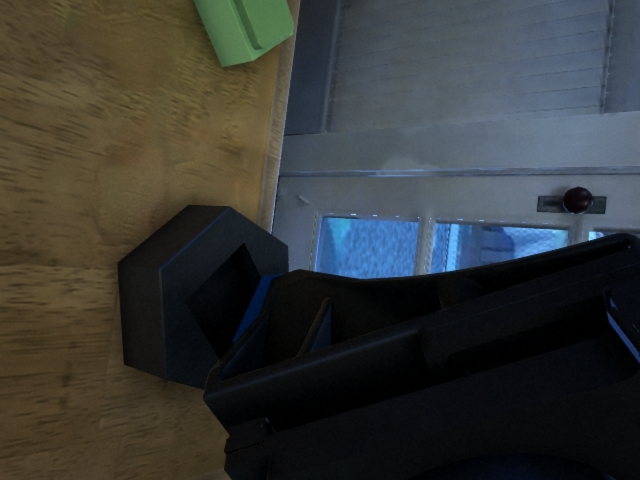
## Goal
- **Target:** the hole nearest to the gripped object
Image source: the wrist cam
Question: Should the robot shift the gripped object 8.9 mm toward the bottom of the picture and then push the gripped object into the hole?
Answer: Not yet. That move goes the wrong way. Swing the gripped object's back end 14.7° toward the bottom of the picture and 7.0° toward the viewer, pivoting on its leading end. Turn it 4.8° clockwise, as seen from its back end. Shift the gripped object 8.9 mm toward the top of the picture. Then slide it straight in.
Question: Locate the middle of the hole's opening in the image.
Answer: [234, 305]
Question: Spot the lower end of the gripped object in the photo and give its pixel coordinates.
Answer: [267, 335]
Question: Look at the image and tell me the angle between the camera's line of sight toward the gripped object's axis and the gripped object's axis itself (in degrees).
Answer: 56.9
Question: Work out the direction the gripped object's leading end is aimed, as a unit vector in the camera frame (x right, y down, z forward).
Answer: [-0.88, 0.15, 0.44]
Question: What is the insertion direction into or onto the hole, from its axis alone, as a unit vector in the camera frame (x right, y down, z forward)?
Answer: [-0.80, -0.06, 0.60]
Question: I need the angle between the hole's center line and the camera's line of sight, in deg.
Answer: 44.8
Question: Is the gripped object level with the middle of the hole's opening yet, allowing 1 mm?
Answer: no
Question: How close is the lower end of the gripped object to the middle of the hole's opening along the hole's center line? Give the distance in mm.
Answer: 20.8 mm
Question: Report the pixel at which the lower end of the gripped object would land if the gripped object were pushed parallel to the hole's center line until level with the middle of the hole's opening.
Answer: [229, 326]
